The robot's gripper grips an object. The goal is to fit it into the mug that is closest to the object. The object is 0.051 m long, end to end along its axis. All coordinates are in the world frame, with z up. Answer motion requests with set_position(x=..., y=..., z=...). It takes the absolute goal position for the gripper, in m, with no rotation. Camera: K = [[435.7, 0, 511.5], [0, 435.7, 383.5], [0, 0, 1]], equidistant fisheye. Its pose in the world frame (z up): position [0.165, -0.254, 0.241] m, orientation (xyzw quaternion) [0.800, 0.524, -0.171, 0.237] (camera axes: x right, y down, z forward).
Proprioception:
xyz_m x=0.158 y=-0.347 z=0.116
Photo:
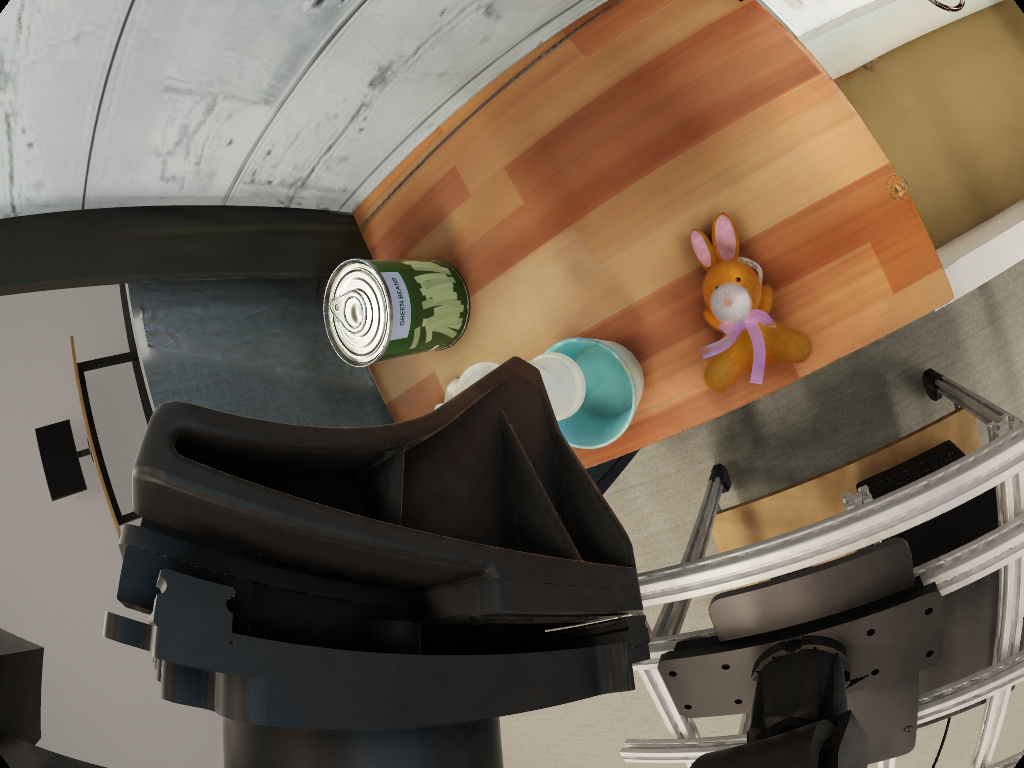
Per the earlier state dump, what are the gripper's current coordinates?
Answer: x=0.158 y=-0.347 z=0.116
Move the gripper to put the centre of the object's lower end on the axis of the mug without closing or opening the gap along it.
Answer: set_position(x=0.168, y=-0.354, z=0.116)
